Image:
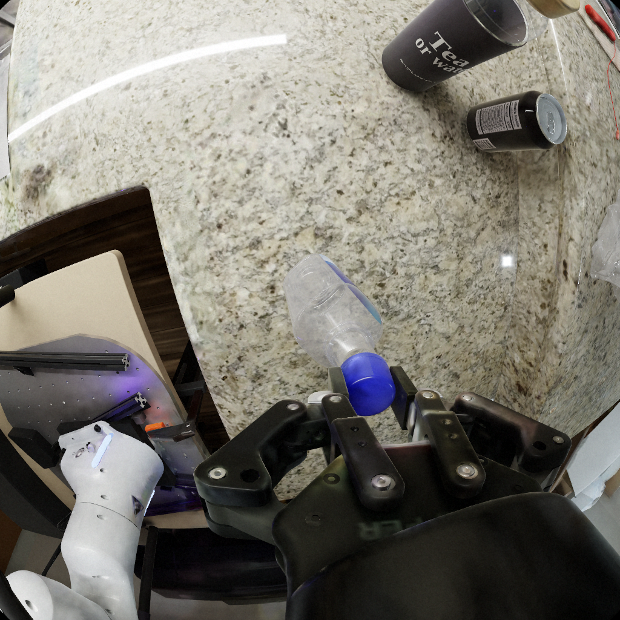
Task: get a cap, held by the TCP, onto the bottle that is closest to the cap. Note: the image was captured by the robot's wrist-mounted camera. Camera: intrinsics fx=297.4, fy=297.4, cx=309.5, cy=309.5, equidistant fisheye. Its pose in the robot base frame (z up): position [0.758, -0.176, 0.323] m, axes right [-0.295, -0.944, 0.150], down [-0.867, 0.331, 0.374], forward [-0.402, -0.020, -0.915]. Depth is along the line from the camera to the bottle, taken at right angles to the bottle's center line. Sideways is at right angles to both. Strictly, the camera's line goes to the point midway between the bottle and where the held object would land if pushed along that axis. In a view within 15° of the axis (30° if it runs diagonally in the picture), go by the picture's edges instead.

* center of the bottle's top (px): (359,364)
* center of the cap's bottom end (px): (363,373)
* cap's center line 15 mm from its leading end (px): (367,389)
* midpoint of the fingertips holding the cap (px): (363,382)
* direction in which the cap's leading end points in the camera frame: [0.00, -0.41, 0.91]
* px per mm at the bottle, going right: 1.6
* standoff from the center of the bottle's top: 8 mm
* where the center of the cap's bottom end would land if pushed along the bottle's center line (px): (359,366)
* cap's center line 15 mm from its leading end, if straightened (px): (371,388)
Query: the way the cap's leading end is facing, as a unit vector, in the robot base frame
[-0.02, -0.15, -0.99]
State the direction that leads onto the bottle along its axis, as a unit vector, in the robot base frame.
[0.00, 0.00, -1.00]
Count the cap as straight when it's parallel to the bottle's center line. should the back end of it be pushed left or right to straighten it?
right
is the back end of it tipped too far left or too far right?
left
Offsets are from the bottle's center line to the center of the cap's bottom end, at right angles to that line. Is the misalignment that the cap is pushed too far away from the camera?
Yes
